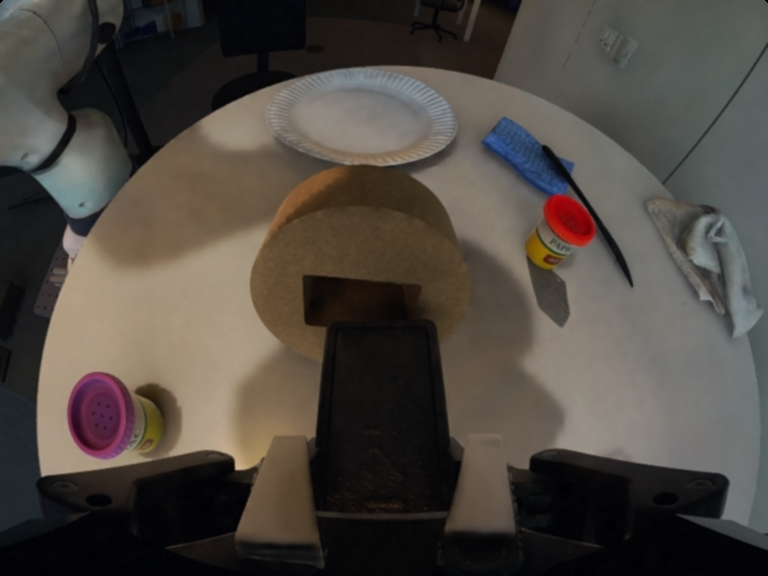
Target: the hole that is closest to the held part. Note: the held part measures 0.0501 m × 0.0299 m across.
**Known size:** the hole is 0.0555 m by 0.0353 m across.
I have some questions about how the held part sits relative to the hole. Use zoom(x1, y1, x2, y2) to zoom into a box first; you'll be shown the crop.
zoom(230, 196, 610, 576)
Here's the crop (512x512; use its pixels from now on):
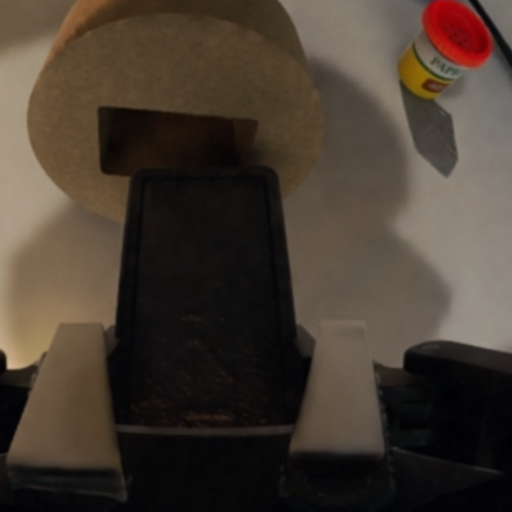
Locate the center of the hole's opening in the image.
[174, 149]
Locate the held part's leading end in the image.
[204, 188]
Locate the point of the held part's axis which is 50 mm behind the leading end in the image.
[205, 322]
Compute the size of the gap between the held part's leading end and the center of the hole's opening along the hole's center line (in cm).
1.1 cm
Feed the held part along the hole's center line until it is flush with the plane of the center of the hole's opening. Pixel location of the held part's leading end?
[203, 166]
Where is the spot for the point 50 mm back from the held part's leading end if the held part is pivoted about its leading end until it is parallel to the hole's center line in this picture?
[207, 317]
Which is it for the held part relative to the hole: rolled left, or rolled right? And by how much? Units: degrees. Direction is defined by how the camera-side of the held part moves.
left, 8°
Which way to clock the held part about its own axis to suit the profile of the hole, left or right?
right
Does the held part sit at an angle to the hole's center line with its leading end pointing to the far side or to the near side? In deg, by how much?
near side, 5°
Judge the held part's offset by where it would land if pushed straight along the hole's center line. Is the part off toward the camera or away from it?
away
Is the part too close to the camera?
No.
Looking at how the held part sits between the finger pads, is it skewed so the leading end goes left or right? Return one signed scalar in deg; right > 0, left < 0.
0
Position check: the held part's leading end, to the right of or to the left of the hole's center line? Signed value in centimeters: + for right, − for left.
+1.1
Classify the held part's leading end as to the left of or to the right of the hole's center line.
right
